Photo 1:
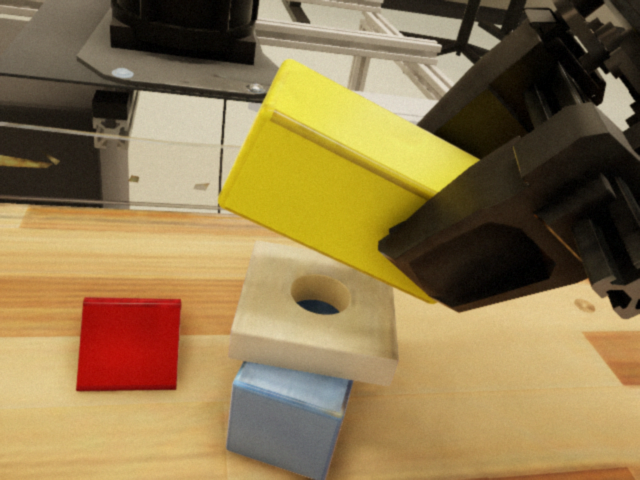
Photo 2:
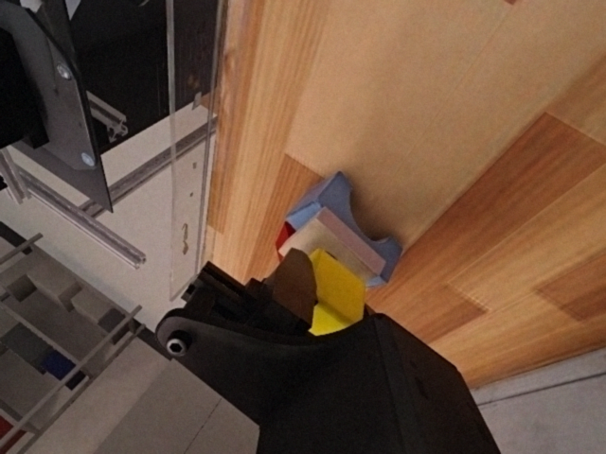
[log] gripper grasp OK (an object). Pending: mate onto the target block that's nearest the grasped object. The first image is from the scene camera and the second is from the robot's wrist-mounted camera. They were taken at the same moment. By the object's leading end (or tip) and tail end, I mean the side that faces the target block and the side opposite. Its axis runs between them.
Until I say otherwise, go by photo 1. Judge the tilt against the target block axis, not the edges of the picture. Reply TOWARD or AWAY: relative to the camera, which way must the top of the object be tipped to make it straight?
AWAY
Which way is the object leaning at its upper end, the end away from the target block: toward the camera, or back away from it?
Toward the camera
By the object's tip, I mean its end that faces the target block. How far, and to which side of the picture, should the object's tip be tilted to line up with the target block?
18° to the right
